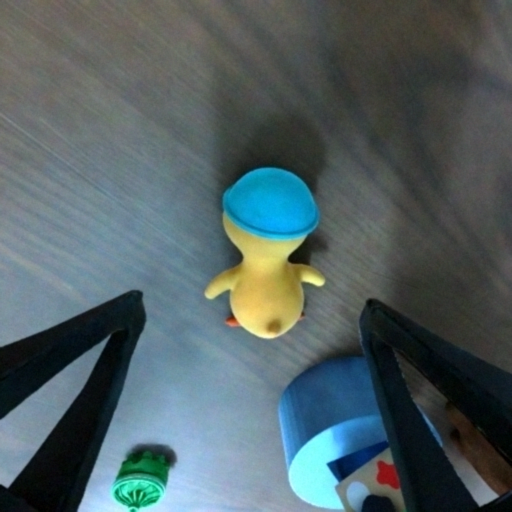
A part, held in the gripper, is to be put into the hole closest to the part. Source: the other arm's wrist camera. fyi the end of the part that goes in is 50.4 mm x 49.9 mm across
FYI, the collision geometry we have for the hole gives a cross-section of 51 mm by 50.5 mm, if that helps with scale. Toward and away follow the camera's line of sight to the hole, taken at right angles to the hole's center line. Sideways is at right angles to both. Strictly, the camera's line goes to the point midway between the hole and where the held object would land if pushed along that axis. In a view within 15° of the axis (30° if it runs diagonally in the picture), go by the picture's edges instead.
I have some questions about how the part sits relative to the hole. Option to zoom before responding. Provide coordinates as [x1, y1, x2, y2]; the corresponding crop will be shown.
[290, 382, 420, 512]
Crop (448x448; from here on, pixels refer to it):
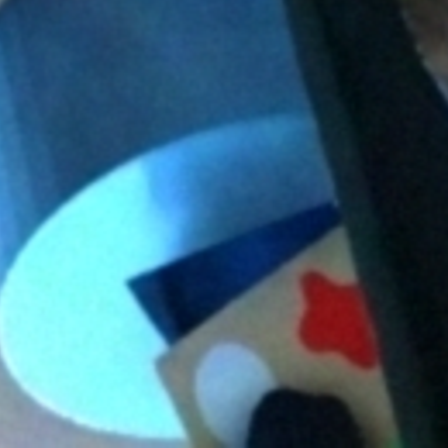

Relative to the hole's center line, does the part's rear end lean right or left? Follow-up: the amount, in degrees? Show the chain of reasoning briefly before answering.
Leading end at (274, 340)
10 mm back along its center line: (308, 394)
If it were straight, that would be at (298, 399)
The difference has a component of 10.7 px right
At about 4.8 px/mm, that's 10.7 / 4.8 = 2.2 mm
Its rear end leans asin(2.2 / 10) = 13° that way, so its leading end points left
So: right, 13°

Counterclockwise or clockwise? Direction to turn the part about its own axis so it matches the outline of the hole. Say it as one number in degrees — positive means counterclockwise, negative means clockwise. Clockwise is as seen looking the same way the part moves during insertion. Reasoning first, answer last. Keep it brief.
Across its leading end, its midline runs from (184, 407) to (362, 274)
Matched to the hole, that would run from (184, 408) to (362, 273)
So it's rolled about 1° clockwise
So: 1

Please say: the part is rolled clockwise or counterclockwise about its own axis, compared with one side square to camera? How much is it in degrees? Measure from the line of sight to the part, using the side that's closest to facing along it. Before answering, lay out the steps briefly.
Across its leading end, its midline runs from (184, 407) to (362, 274)
Square to the camera, that would run from (184, 408) to (362, 273)
So it's rolled about 1° clockwise
So: clockwise, 1°
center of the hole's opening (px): (261, 296)
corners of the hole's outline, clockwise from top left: (120, 279), (338, 197), (393, 312), (193, 383)
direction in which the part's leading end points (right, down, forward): [-0.27, -0.27, 0.92]
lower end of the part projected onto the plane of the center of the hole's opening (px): (257, 298)
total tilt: 13°
